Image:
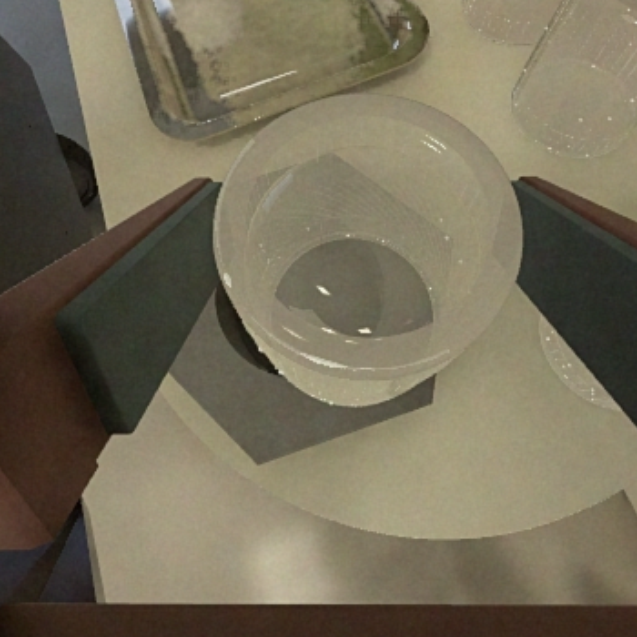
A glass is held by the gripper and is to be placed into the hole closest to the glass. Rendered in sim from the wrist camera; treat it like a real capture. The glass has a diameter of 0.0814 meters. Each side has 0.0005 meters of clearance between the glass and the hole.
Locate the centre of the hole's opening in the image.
(299,290)
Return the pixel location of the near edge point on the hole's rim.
(325,372)
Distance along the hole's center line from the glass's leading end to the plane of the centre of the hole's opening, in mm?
Can't tell exactly at this size: roughly 2 to 21 mm. A closer look would settle it.
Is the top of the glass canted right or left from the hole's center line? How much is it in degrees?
3° right
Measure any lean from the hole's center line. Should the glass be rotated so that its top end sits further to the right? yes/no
no
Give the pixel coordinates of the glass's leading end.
(351,313)
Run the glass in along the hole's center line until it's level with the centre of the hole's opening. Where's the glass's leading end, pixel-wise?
(352,316)
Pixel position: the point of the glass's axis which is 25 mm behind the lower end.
(354,299)
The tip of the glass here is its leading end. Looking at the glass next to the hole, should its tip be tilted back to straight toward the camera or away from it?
Its tip should be tilted back toward the camera.
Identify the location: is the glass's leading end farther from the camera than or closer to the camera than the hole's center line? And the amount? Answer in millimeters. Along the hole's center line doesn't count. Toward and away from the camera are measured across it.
21 mm closer
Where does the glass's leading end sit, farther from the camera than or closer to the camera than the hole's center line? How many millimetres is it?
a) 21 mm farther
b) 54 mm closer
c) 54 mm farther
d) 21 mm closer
d
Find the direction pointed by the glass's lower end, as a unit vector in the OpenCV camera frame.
[0.00, 0.27, 0.96]
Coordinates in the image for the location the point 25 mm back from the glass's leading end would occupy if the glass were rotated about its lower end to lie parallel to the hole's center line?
(350,298)
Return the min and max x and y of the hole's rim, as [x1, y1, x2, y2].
[215, 214, 384, 376]
